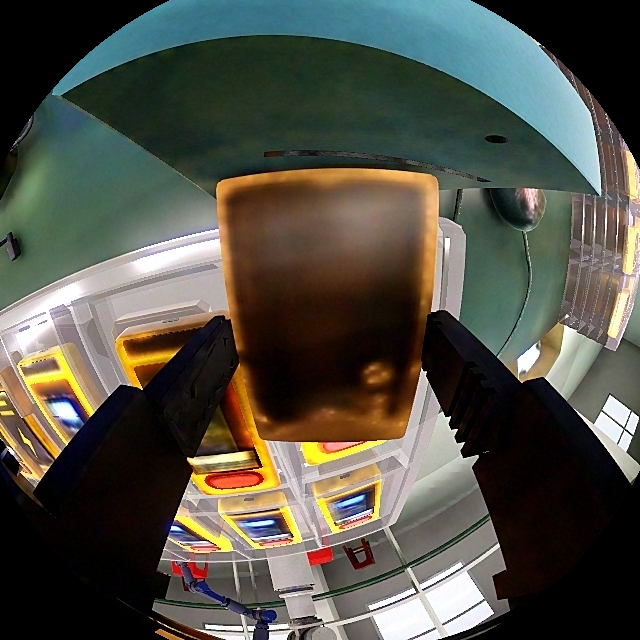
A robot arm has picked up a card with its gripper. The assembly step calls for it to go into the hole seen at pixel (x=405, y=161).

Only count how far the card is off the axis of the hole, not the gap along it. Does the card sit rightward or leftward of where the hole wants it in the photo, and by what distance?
Leftward, 18.4 mm
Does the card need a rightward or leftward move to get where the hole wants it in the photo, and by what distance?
Rightward, 18.4 mm
